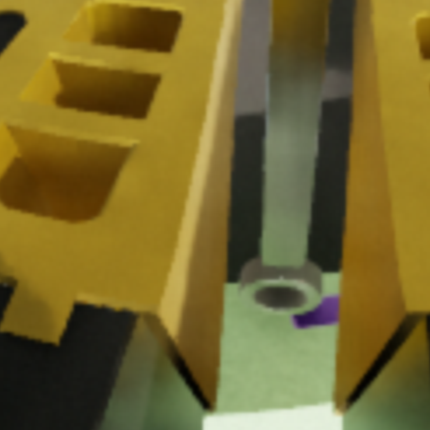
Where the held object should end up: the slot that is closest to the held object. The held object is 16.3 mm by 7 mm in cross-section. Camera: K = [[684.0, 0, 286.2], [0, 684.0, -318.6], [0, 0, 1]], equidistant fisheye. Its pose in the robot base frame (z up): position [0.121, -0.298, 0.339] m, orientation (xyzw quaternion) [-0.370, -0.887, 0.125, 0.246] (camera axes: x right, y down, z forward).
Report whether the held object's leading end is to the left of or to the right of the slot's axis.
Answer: Left

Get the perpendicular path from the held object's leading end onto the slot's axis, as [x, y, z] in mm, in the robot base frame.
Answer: [-9.7, 8.2, 0.0]

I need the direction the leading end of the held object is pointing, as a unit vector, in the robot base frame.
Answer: [0.55, 0.65, -0.52]

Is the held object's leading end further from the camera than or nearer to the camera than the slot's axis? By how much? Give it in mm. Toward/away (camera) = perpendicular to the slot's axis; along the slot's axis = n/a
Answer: 6 mm nearer

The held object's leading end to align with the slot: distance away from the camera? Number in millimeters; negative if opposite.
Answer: 6

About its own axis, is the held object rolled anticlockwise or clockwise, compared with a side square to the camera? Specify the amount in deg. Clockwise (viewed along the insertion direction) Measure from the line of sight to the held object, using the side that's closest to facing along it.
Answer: 0.2° anticlockwise

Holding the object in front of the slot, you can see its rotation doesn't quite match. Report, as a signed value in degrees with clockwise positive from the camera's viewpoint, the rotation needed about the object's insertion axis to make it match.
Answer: -12.4 degrees

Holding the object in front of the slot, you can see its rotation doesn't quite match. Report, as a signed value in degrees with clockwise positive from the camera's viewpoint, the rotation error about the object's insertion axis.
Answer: +12.4 degrees

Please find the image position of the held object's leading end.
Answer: (279, 304)

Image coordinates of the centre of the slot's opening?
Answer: (332, 309)

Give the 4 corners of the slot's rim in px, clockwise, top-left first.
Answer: (290, 301), (365, 291), (374, 316), (296, 328)

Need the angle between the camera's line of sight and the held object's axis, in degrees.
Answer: 30.5

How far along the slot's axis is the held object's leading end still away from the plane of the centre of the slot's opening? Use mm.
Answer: 11 mm

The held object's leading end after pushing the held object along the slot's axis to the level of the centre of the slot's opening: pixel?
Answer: (277, 326)

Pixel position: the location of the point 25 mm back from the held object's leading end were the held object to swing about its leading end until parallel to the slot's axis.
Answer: (285, 242)

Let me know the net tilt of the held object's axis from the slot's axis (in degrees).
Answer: 0.6
